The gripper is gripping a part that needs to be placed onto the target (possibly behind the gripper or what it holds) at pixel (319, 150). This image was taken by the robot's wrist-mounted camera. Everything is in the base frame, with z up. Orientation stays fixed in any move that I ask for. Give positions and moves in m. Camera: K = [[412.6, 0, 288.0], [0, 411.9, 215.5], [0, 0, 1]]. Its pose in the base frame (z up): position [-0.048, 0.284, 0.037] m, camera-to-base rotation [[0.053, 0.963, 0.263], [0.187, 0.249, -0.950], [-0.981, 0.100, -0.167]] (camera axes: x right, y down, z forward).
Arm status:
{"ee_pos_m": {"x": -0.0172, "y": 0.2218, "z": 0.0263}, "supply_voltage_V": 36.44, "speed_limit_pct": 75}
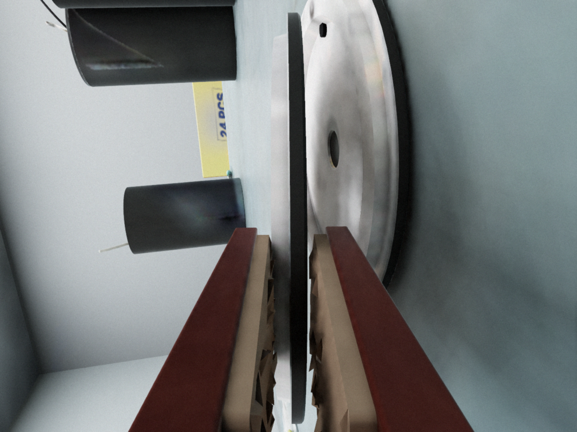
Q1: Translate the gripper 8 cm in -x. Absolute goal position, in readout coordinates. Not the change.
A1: {"x": -0.0972, "y": 0.2218, "z": 0.0263}

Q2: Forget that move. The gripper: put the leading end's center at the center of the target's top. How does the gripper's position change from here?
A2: {"x": -0.0144, "y": -0.0191, "z": -0.0109}
